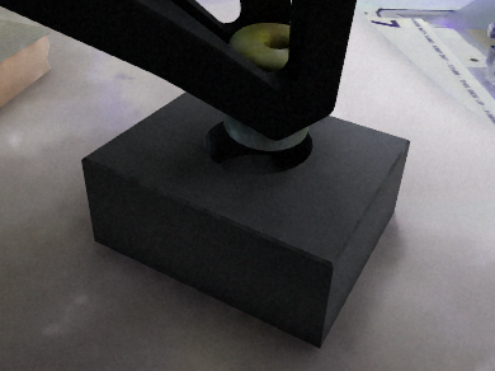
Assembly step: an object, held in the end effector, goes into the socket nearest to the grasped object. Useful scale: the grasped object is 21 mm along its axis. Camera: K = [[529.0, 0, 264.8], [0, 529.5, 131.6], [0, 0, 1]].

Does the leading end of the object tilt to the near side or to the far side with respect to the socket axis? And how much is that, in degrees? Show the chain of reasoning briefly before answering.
Leading end at (266, 123)
20 mm back along its center line: (278, 46)
If it were straight, that would be at (270, 42)
The difference has a component of 3.0 px to the near side
At about 1.87 px/mm, that's 3.0 / 1.87 = 1.6 mm
Its back end leans asin(1.6 / 20) = 5° that way, so its leading end points to the far side
So: 5° to the far side
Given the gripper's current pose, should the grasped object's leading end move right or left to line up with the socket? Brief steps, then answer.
Leading end at (266, 123), socket at (258, 141)
Gap along the axis ≈ 5.5 mm
Pushed straight in, it lands at (264, 143)
Its miss has a component of 6.3 px right
Scale that way ≈ 4.22 px/mm
Offset = 6.3 / 4.22 = 1.5 mm
So: left
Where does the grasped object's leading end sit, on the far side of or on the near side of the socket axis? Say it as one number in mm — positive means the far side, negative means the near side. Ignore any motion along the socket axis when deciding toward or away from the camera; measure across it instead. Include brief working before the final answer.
Leading end at (266, 123), socket at (258, 141)
Gap along the axis ≈ 5.5 mm
Pushed straight in, it lands at (264, 143)
Its miss has a component of 1.6 px to the near side
Scale that way ≈ 2.32 px/mm
Offset = 1.6 / 2.32 = 0.7 mm
So: -0.7
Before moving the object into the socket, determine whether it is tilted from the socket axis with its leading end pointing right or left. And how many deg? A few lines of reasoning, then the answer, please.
Leading end at (266, 123)
20 mm back along its center line: (278, 46)
If it were straight, that would be at (270, 42)
The difference has a component of 7.6 px right
At about 4.77 px/mm, that's 7.6 / 4.77 = 1.6 mm
Its back end leans asin(1.6 / 20) = 5° that way, so its leading end points left
So: 5° left
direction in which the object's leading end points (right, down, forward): [-0.13, 0.79, 0.59]
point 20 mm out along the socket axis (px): (262, 64)
